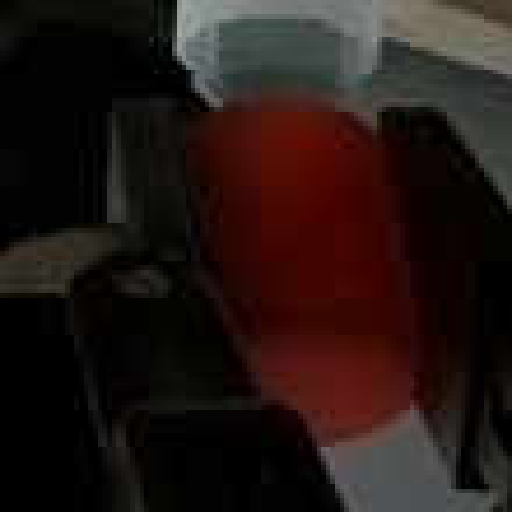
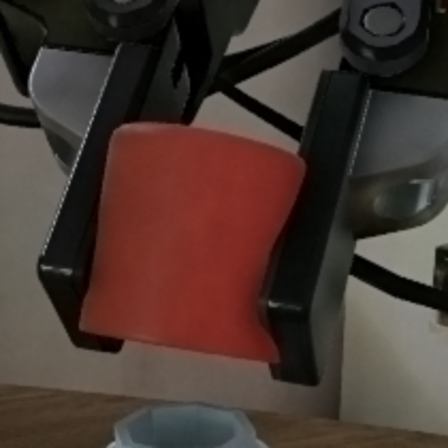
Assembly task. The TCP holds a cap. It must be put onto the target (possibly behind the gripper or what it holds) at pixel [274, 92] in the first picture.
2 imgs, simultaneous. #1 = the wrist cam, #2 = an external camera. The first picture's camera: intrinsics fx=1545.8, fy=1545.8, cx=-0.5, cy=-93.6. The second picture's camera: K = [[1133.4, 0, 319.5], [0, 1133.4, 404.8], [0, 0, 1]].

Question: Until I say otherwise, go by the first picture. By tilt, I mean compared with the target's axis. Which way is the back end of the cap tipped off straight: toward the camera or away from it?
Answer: The back end is tipped toward the camera.
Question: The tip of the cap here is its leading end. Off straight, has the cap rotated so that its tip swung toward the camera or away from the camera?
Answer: Away from the camera
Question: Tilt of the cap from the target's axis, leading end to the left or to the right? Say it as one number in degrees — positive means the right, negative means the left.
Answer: -8
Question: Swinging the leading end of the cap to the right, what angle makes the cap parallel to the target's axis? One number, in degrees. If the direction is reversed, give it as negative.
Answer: 8
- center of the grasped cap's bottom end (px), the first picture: (267, 173)
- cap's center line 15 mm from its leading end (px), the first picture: (283, 290)
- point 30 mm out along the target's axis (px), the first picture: (267, 358)
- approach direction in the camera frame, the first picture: [0.11, -0.89, 0.45]
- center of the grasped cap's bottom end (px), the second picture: (180, 346)
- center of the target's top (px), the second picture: (184, 427)
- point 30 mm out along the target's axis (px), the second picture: (177, 202)
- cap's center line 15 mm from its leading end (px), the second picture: (198, 233)
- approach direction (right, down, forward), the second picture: [-0.02, 0.93, 0.38]
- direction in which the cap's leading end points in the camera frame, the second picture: [-0.17, 0.98, 0.05]
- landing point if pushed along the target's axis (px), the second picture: (182, 420)
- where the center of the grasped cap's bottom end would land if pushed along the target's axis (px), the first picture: (269, 84)
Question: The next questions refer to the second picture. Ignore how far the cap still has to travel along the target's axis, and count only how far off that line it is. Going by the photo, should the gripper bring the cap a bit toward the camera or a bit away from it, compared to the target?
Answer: A bit toward the camera, 2 mm.
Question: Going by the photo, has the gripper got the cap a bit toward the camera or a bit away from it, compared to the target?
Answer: A bit away from the camera, 2 mm.
